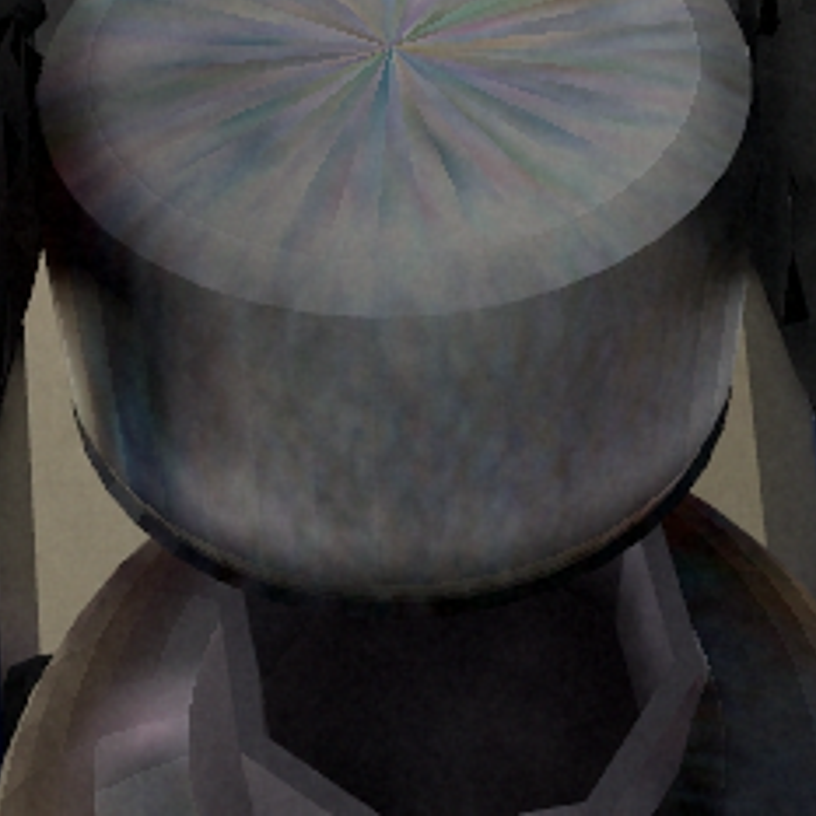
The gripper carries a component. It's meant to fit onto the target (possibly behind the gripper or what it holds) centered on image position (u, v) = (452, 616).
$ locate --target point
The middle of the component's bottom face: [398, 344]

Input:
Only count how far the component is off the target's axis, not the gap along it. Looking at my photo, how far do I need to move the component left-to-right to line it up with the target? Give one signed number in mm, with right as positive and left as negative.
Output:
+3 mm
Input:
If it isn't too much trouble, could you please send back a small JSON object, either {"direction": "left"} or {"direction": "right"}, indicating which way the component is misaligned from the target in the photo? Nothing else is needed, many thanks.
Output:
{"direction": "left"}
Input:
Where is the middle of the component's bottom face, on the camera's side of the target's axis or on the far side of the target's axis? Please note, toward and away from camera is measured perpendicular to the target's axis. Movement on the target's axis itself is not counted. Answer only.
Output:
Far side
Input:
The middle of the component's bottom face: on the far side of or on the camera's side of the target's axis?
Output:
Far side
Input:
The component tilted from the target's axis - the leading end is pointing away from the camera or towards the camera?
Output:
Towards
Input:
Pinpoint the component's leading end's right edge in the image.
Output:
[731, 341]
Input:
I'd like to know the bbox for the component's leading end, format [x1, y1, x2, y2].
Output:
[73, 130, 729, 618]
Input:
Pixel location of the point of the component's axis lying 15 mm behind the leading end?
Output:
[389, 107]
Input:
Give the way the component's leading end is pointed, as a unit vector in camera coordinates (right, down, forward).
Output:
[0.05, 0.76, 0.64]
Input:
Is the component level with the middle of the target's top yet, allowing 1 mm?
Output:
No
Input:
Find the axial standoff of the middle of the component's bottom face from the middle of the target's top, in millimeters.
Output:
18 mm
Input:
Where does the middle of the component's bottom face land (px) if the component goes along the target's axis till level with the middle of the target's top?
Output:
[403, 517]
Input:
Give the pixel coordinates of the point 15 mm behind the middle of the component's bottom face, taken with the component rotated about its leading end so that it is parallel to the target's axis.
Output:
[394, 157]
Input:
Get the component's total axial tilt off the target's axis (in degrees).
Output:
11°
